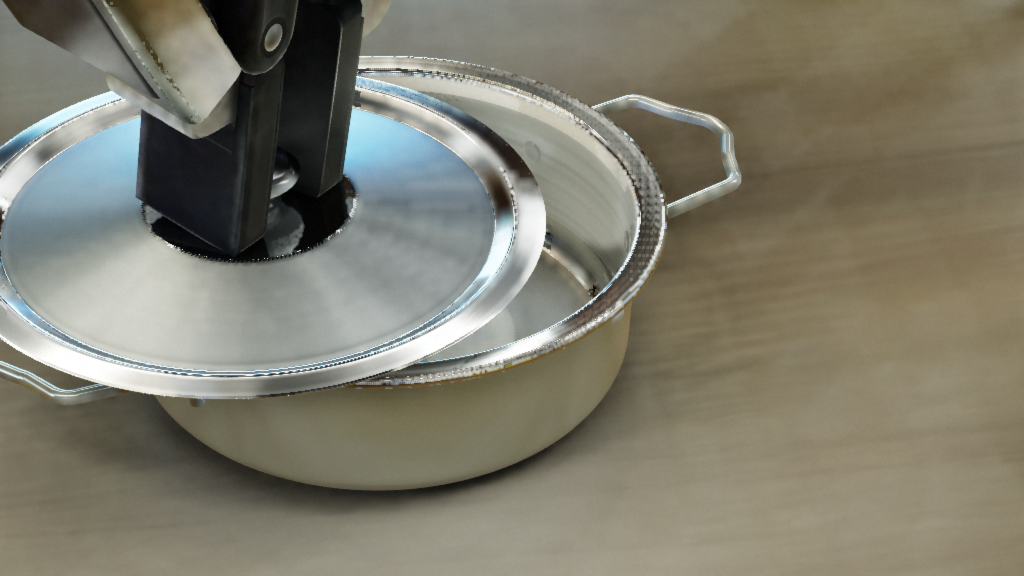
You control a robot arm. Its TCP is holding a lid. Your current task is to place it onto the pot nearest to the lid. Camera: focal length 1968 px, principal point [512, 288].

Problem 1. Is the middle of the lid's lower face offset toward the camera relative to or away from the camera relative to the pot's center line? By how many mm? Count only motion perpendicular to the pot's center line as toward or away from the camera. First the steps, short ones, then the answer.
Lower end at [250, 223], pot at [381, 198]
Gap along the axis ≈ 4.2 mm
Pushed straight on, it lands at [252, 244]
Its miss has a component of 40.6 px toward the camera
Scale that way ≈ 3.33 px/mm
Offset = 40.6 / 3.33 = 12.2 mm
Answer: Toward, 12.2 mm

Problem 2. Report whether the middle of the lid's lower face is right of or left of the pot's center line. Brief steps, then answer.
Lower end at [250, 223], pot at [381, 198]
Gap along the axis ≈ 4.2 mm
Pushed straight on, it lands at [252, 244]
Its miss has a component of 130.7 px left
Scale that way ≈ 5.88 px/mm
Offset = 130.7 / 5.88 = 22.2 mm
Answer: Left

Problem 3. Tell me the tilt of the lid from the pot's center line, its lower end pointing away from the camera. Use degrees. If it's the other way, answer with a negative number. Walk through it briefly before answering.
Lower end at [250, 223]
10 mm back along its center line: [247, 172]
If it were straight, that would be at [247, 173]
The difference has a component of 0.7 px away from the camera
At about 3.36 px/mm, that's 0.7 / 3.36 = 0.2 mm
Its top leans asin(0.2 / 10) = 1° that way, so its lower end points toward the camera
Answer: -1
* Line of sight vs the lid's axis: 56°
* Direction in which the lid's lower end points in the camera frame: [-0.03, 0.81, 0.58]
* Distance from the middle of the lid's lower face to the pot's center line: 25.4 mm
